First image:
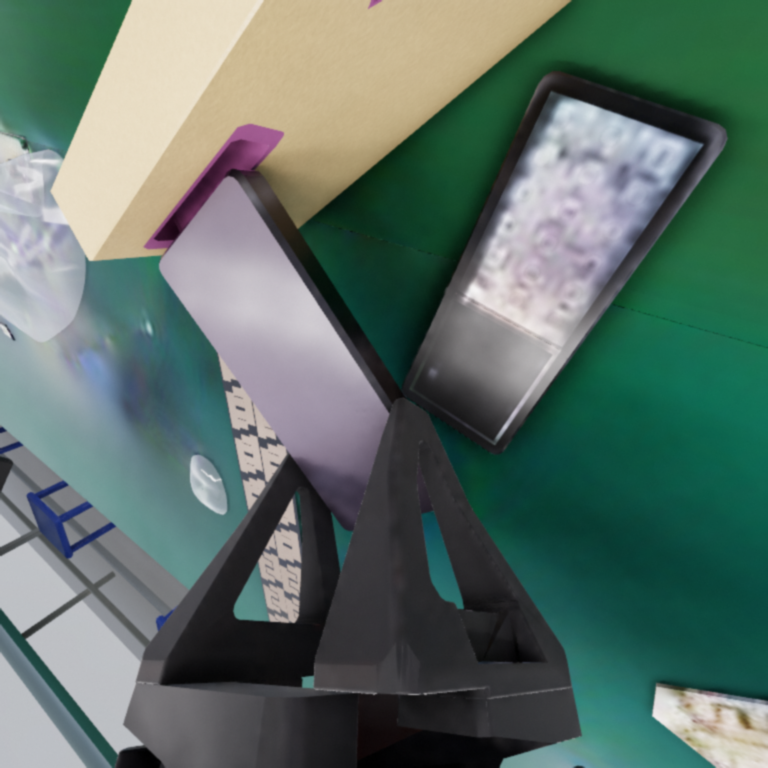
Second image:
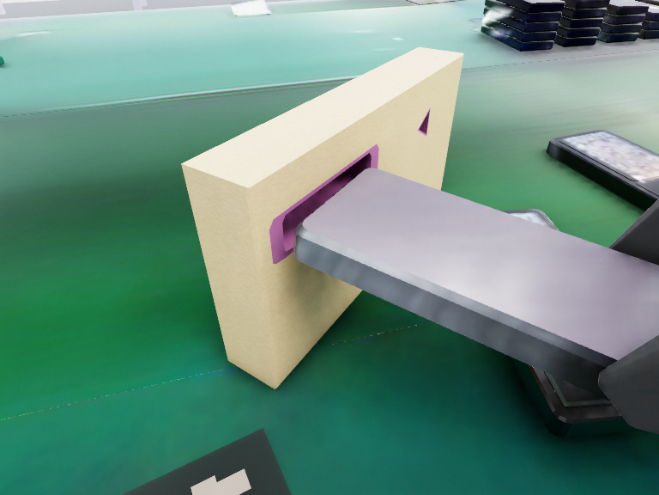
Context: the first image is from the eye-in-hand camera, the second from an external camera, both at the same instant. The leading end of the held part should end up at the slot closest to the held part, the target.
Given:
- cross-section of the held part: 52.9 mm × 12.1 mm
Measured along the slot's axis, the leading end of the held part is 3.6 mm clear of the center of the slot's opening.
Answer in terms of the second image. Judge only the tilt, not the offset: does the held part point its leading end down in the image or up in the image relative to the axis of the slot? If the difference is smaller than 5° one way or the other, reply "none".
none
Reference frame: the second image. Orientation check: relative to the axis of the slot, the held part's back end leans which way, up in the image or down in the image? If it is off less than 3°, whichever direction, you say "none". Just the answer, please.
none
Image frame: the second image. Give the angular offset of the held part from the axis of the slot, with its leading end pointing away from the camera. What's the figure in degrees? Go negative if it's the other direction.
-7
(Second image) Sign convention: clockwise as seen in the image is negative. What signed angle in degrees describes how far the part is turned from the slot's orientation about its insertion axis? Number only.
-4
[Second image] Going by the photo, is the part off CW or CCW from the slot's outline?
It's off 4° CW.
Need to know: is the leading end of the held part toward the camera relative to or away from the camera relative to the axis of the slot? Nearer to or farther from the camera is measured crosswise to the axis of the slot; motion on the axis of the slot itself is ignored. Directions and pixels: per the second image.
toward
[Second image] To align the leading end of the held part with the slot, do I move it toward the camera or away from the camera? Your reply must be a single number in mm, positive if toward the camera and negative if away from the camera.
-5.5
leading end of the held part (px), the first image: (200, 217)
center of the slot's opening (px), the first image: (206, 197)
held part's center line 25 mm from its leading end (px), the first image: (245, 283)
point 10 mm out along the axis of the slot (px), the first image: (221, 226)
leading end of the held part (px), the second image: (331, 205)
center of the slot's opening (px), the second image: (332, 197)
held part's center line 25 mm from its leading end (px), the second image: (400, 232)
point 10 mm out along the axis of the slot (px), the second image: (356, 206)
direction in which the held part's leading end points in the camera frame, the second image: [-0.87, -0.37, 0.33]
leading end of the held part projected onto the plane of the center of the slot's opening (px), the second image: (322, 202)
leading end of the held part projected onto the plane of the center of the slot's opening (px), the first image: (195, 207)
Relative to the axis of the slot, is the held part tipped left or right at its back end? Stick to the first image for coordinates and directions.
right
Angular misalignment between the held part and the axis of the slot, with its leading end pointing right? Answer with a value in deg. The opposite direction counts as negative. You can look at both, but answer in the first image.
-7
